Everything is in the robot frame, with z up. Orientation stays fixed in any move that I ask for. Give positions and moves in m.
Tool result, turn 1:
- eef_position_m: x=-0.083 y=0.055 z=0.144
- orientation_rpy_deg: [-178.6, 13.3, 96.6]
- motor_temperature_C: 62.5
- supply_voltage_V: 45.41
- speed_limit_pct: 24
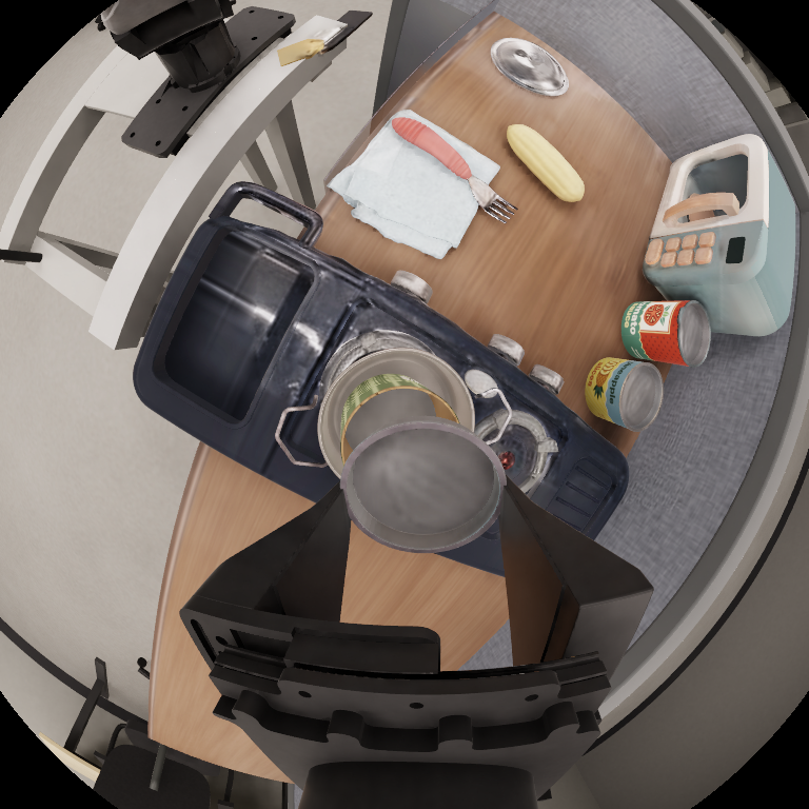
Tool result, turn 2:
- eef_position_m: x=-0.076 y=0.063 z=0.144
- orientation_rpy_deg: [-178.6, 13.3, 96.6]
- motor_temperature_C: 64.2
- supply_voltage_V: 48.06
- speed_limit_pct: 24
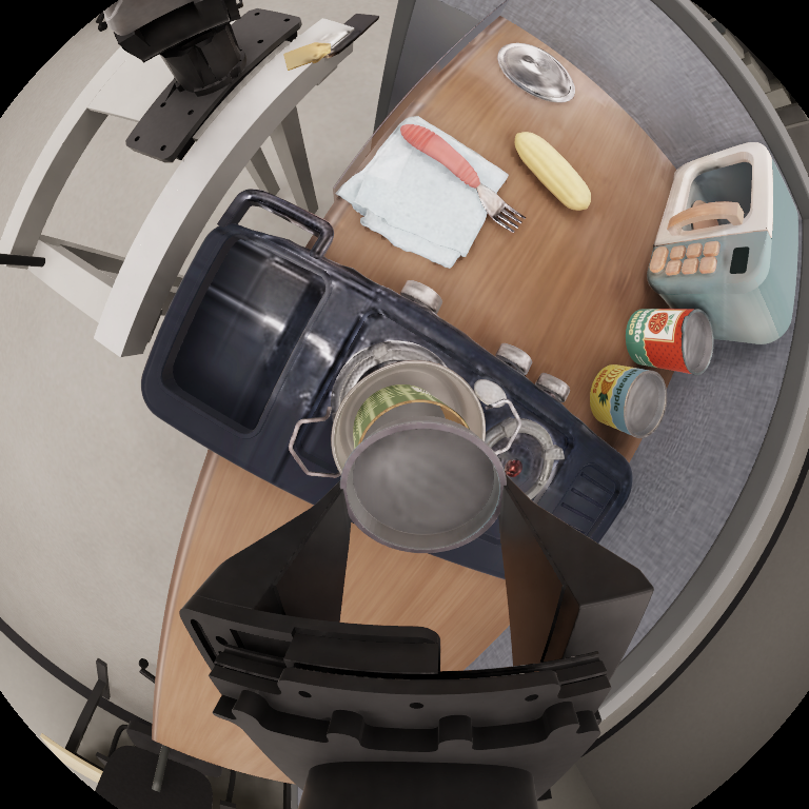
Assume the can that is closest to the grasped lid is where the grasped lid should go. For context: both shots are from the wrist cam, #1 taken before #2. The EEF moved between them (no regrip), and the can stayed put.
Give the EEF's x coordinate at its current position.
-0.076 m

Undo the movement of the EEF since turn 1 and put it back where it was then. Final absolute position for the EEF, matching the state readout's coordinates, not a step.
x=-0.083 y=0.055 z=0.144

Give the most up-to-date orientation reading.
[-178.6, 13.3, 96.6]
